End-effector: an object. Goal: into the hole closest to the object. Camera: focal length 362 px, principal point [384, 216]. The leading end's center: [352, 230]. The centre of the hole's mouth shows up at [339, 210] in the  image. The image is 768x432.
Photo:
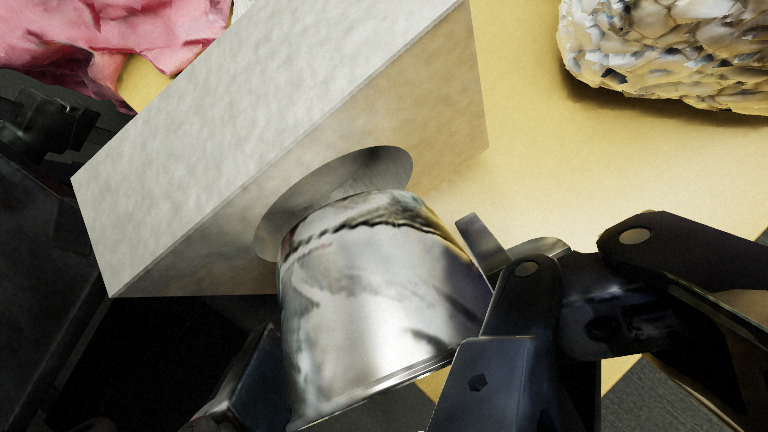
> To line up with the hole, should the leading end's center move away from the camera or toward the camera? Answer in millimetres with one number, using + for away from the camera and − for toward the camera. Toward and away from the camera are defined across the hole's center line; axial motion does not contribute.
0

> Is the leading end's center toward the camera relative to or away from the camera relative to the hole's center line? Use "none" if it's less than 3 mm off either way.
none

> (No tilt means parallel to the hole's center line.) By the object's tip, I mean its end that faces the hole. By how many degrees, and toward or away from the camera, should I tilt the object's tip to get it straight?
4 degrees, toward the camera.

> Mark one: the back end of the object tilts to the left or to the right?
left

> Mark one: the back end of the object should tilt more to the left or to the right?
right

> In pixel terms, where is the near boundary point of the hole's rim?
[313, 170]

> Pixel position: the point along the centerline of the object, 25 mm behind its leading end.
[376, 291]

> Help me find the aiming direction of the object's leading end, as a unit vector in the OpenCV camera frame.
[-0.36, -0.83, 0.42]

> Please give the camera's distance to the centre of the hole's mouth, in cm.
14.3 cm

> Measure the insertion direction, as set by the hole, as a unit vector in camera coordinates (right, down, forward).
[-0.54, -0.77, 0.34]

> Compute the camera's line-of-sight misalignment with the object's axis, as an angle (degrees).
66

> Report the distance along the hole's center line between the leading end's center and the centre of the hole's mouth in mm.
10 mm

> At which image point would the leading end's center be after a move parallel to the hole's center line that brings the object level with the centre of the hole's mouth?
[339, 209]
